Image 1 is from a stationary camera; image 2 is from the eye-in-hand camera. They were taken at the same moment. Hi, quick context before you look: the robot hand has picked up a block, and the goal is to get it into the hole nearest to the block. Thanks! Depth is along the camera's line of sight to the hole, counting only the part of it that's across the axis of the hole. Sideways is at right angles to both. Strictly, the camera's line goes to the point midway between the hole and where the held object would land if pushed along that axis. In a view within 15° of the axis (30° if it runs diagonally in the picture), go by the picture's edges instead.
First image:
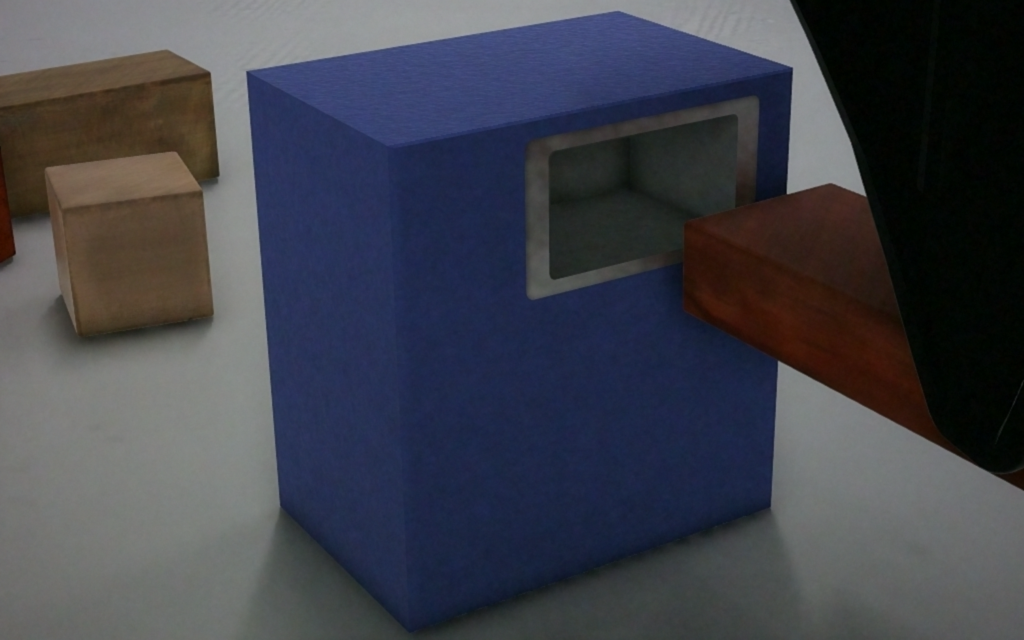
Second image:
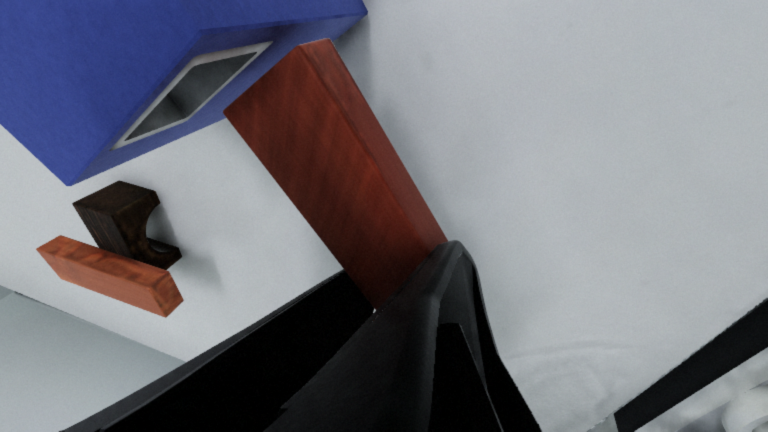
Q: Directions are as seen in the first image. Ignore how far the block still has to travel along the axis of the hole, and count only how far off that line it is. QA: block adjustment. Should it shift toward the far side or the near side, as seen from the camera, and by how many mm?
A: Near side, 19 mm
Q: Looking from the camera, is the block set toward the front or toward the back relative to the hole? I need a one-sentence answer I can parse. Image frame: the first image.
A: It is set toward the back.
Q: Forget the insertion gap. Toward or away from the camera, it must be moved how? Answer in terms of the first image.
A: Toward the camera
